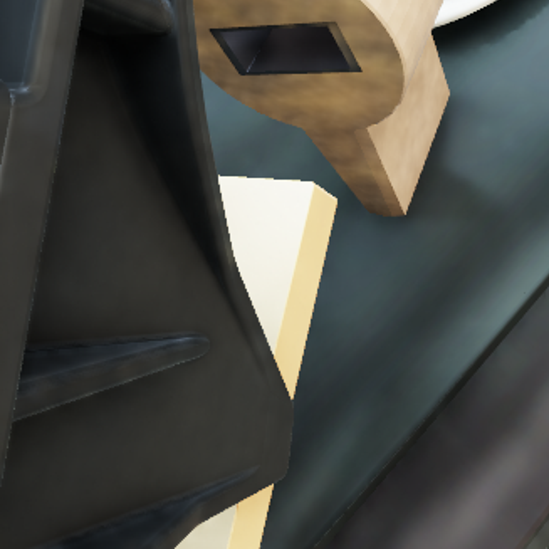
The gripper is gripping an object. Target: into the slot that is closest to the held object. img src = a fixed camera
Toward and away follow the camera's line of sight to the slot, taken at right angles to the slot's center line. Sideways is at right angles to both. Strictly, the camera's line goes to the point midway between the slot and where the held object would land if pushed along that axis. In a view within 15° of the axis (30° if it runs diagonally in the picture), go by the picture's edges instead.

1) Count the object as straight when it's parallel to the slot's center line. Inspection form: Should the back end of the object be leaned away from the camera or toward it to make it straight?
The back end should be leaned 14° toward the camera.

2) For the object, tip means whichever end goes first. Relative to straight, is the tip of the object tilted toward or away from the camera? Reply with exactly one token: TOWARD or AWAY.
TOWARD

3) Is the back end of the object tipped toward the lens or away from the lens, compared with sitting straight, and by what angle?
Away from the lens, 14°

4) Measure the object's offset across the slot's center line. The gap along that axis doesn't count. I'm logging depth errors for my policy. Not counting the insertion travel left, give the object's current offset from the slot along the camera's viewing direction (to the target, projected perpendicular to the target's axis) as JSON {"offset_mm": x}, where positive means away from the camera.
{"offset_mm": 3.9}

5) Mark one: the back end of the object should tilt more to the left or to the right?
left

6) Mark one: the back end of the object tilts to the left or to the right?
right

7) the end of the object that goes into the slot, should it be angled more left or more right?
right

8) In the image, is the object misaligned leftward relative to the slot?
No

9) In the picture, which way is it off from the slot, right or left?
right
